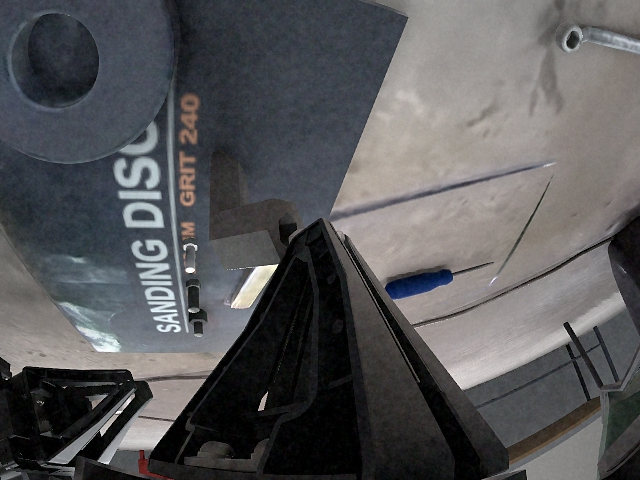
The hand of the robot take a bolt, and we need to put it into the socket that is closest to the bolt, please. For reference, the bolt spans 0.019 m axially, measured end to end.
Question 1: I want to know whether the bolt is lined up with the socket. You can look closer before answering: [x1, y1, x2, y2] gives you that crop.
[240, 170, 350, 280]
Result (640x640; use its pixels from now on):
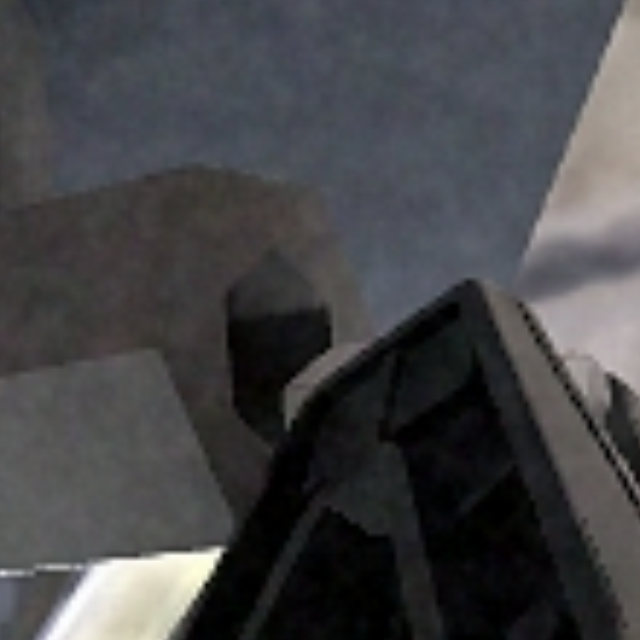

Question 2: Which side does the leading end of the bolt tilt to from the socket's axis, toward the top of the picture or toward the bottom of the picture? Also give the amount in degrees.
0°

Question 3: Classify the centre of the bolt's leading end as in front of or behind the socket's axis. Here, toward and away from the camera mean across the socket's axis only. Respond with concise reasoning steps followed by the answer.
Leading end at (331, 430), socket at (283, 355)
Gap along the axis ≈ 3.9 mm
Pushed straight in, it lands at (277, 438)
Its miss has a component of 19.1 px toward the viewer
Scale that way ≈ 8.87 px/mm
Offset = 19.1 / 8.87 = 2.2 mm
Answer: In front

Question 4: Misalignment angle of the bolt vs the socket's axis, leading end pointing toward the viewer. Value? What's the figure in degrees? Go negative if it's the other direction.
-15
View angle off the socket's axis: 58°
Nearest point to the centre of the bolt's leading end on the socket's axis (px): (336, 346)
